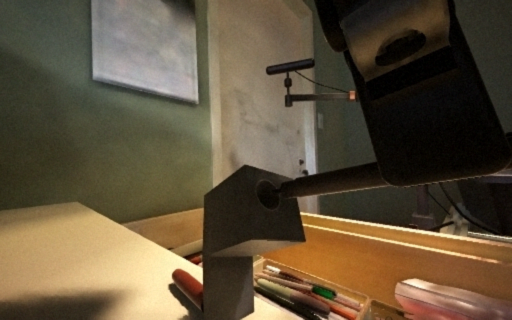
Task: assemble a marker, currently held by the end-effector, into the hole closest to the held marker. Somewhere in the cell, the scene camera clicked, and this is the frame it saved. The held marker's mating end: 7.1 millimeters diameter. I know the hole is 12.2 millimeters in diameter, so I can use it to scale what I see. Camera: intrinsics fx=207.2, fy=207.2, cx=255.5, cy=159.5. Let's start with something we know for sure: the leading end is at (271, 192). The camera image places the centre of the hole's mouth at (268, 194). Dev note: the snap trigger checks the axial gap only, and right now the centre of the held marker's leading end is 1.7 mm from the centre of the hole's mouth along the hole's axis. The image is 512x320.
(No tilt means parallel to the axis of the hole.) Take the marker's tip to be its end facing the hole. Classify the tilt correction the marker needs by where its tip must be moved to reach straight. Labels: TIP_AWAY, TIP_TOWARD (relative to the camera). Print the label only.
TIP_AWAY
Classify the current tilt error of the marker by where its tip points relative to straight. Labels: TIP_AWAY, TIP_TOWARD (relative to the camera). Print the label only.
TIP_TOWARD
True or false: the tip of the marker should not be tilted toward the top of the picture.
True
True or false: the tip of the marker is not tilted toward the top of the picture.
False
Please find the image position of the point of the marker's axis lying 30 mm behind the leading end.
(350, 178)
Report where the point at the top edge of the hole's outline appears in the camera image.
(261, 180)
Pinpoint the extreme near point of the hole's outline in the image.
(258, 199)
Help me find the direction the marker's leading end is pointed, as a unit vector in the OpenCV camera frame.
[-0.75, 0.23, 0.62]
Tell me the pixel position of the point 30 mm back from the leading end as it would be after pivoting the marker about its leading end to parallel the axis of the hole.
(338, 156)
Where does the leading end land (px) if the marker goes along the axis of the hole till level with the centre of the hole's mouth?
(268, 193)
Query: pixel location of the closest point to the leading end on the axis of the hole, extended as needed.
(271, 193)
